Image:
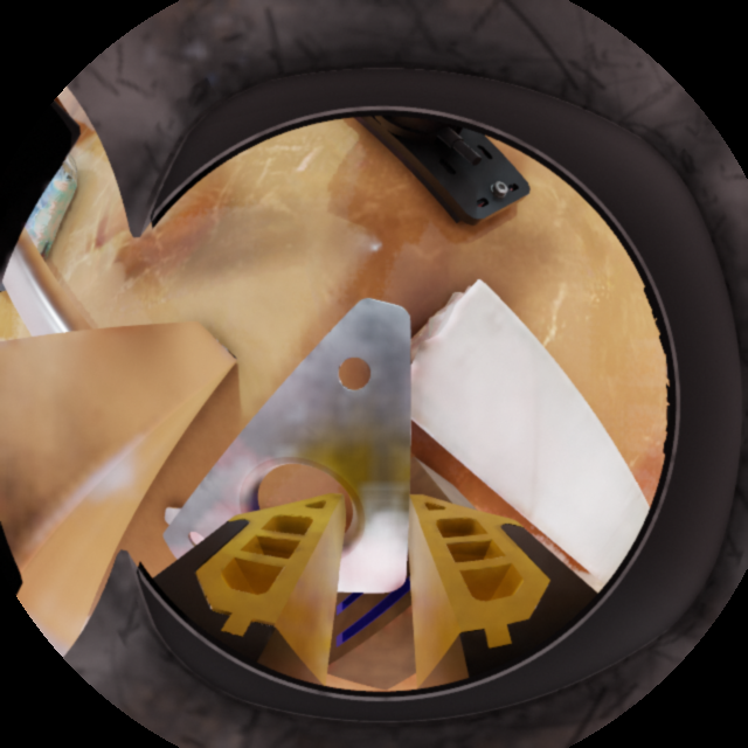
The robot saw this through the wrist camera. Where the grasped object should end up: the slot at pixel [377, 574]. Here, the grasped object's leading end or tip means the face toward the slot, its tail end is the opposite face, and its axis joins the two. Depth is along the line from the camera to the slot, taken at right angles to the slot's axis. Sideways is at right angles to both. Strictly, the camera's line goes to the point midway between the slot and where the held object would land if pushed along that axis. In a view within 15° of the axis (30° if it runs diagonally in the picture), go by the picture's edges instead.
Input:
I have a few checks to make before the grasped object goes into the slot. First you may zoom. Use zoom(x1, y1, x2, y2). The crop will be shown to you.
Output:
zoom(200, 300, 630, 730)
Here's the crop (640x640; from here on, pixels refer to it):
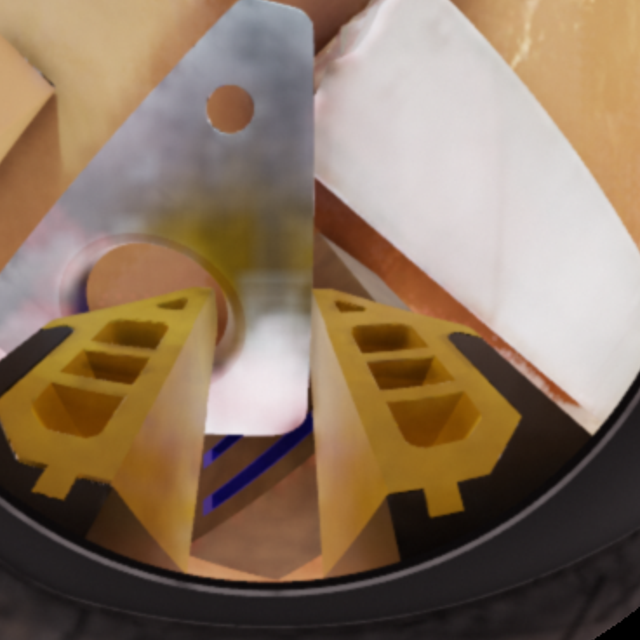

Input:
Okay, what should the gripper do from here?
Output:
Swing the grasped object's tail end 5.3 degrees toward the bottom of the picture, pivoting on its leading end. Turn it 7.9 degrees counterclockwise, as seen from its tail end. Shift the grasped object 24.8 mm to the far side. Then guide it straight in.

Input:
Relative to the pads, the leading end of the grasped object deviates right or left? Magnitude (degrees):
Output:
Right, 46.1 degrees

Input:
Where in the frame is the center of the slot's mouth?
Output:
[265, 408]

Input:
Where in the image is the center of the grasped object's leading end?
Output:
[295, 426]

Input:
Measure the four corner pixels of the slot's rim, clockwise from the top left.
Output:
[211, 449], [322, 343], [327, 354], [211, 462]

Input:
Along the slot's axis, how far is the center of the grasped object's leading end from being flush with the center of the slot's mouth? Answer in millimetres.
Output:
2.6 mm

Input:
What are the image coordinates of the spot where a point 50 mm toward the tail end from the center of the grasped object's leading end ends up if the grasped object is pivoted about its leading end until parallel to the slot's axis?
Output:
[127, 329]
